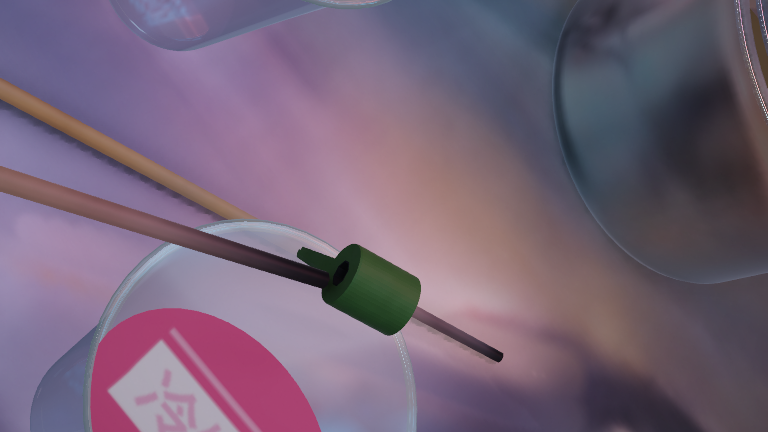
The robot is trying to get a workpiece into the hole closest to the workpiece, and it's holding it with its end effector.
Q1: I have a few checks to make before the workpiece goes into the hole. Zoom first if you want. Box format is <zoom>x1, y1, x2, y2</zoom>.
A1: <zoom>240, 200, 370, 330</zoom>
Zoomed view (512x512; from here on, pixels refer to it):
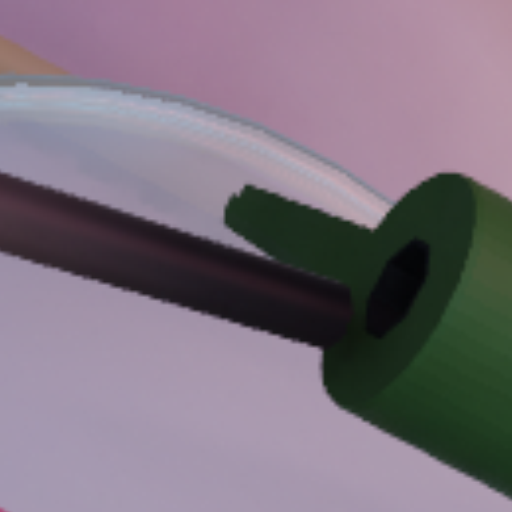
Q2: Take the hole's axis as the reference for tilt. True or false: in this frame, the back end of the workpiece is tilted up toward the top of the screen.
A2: False
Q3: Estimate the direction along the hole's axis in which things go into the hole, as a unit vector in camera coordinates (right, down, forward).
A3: [0.79, 0.46, 0.41]
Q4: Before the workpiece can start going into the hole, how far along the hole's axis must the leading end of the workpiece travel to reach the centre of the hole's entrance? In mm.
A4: 1.8 mm
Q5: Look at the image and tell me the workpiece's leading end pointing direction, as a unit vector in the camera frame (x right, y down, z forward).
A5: [0.76, 0.28, 0.58]
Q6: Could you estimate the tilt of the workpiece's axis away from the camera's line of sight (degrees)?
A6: 56
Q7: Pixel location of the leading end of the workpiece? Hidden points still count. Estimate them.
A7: (331, 315)
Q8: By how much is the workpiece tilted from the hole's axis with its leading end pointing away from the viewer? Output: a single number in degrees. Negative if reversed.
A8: +12
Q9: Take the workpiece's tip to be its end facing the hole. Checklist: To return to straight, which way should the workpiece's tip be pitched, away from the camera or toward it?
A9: The tip should be pitched 12° toward the camera.
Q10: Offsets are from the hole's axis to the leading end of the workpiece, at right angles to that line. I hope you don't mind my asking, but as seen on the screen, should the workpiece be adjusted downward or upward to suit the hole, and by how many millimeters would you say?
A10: Upward, 3.6 mm
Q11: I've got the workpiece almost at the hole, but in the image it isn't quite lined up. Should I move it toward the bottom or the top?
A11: top
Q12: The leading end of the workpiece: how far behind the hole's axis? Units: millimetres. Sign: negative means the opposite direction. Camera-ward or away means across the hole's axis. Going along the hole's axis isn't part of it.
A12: +3.1
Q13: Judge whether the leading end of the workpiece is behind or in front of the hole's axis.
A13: behind
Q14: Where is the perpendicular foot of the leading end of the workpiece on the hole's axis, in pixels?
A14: (374, 275)
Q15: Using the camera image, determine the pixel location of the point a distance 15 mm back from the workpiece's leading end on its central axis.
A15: (145, 257)
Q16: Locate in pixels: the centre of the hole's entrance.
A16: (397, 288)
